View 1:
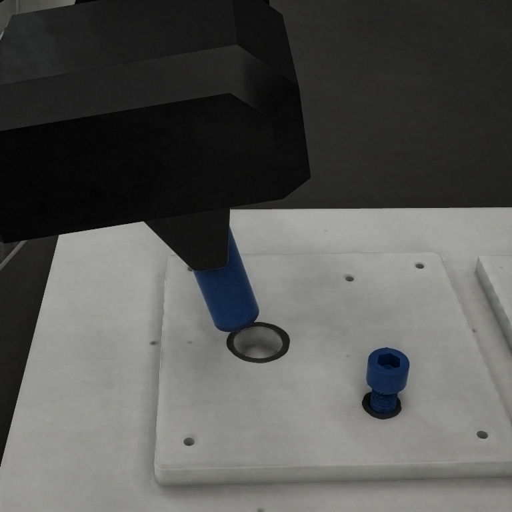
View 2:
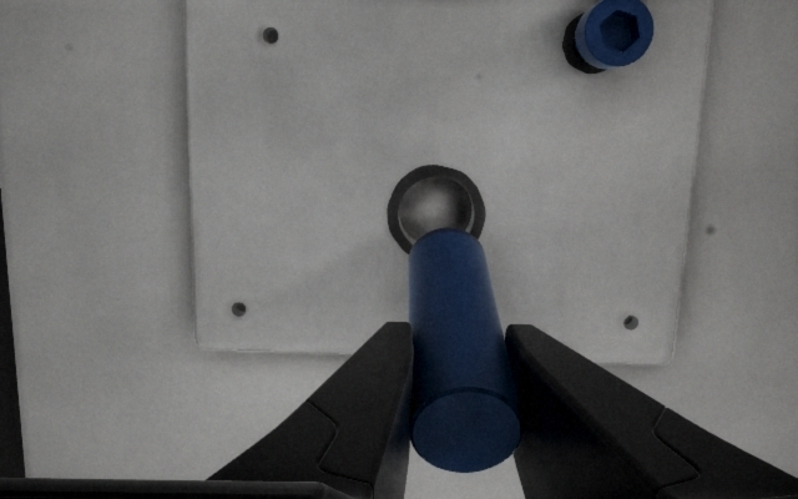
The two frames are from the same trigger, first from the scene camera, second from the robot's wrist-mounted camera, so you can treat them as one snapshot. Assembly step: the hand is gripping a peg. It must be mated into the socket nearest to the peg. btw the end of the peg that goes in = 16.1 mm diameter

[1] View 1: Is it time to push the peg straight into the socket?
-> No. Swing the peg's rear end 16 deg to the right and 2 deg further from the camera, pivoting on its leading end. Shift the peg 7.6 mm to the right and 2.5 mm further from the camera. Then guide it straight in.
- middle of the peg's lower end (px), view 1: (236, 316)
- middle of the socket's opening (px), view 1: (258, 342)
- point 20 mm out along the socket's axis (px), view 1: (259, 296)
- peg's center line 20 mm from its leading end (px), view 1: (219, 271)
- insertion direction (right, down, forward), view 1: [-0.02, 0.82, 0.56]
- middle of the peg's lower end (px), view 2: (446, 261)
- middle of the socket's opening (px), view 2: (436, 215)
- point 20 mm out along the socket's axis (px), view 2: (439, 229)
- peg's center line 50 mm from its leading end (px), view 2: (466, 432)
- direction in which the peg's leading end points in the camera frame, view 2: [0.01, -0.47, 0.89]
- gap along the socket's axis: 13.0 mm
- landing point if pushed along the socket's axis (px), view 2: (443, 249)
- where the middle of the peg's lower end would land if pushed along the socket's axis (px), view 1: (236, 346)

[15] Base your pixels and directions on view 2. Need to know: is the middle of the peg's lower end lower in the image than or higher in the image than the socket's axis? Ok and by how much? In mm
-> lower, 7.7 mm
